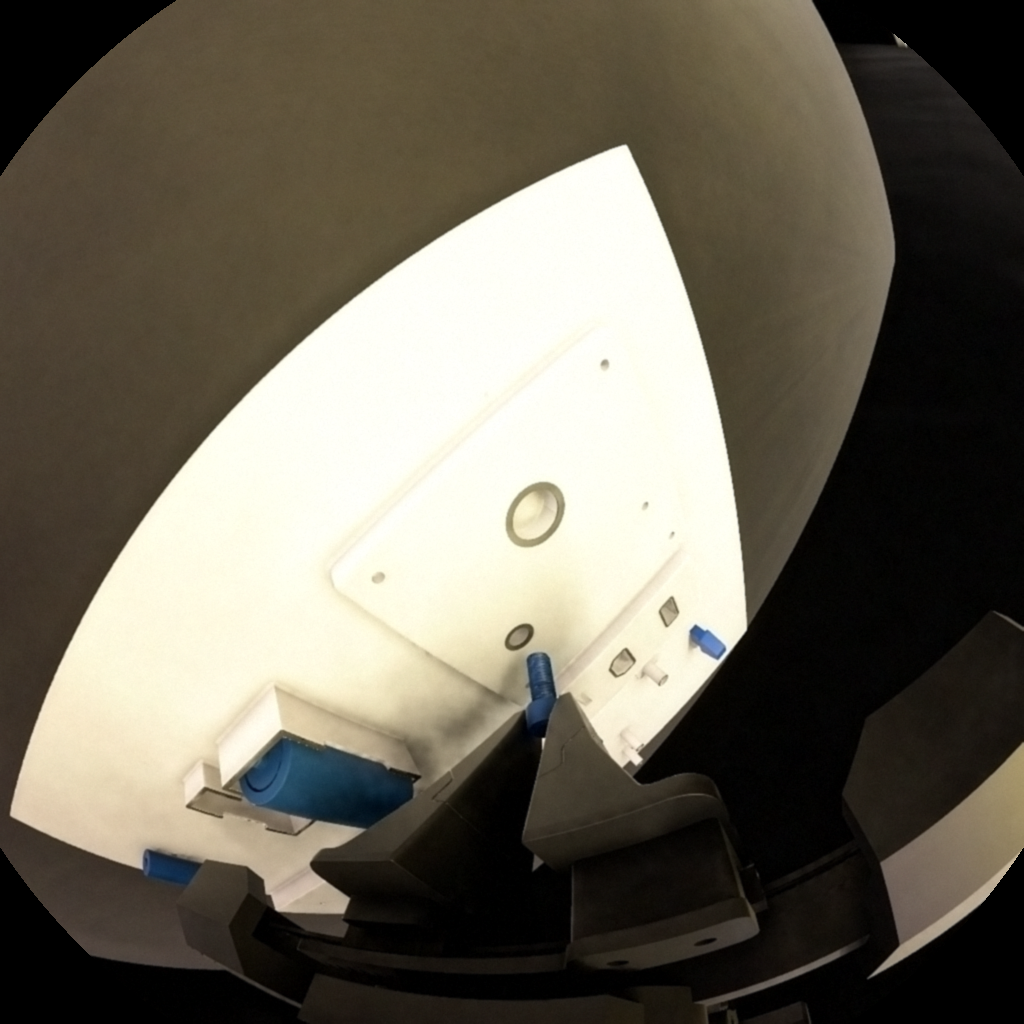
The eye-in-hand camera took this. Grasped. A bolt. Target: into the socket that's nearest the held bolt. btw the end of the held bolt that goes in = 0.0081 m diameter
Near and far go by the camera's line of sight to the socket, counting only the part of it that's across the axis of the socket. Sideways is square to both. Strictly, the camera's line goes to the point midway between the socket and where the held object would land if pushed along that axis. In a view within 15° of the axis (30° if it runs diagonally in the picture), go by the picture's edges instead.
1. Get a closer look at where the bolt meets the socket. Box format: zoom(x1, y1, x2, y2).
zoom(500, 580, 670, 750)
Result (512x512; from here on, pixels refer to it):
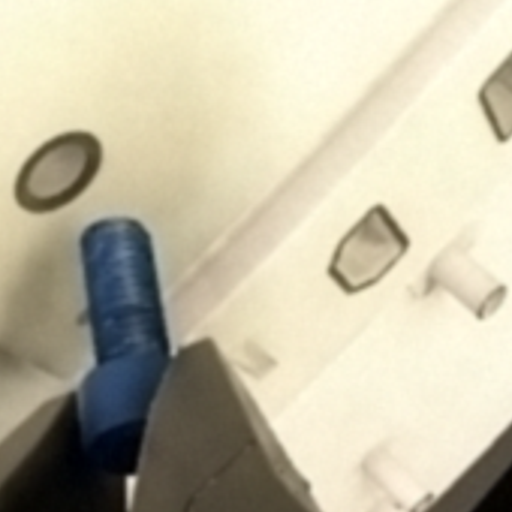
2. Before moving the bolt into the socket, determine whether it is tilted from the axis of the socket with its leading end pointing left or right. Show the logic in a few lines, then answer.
Leading end at (115, 238)
20 mm back along its center line: (137, 382)
If it were straight, that would be at (219, 351)
The difference has a component of 80.9 px left
At about 9.45 px/mm, that's 80.9 / 9.45 = 8.6 mm
Its rear end leans asin(8.6 / 20) = 25° that way, so its leading end points right
Final answer: right
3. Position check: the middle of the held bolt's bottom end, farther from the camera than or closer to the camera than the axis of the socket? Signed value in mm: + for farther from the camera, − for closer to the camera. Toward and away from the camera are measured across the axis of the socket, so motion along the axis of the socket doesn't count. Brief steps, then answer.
Leading end at (115, 238), socket at (59, 172)
Gap along the axis ≈ 13.2 mm
Pushed straight in, it lands at (54, 172)
Its miss has a component of 3.5 px closer to the camera
Scale that way ≈ 4.93 px/mm
Offset = 3.5 / 4.93 = 0.7 mm
Final answer: -0.7
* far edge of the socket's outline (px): (73, 188)
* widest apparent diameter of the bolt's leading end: 71 px
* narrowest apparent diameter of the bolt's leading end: 43 px
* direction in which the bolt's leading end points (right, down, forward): [-0.07, -0.51, 0.86]
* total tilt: 27°
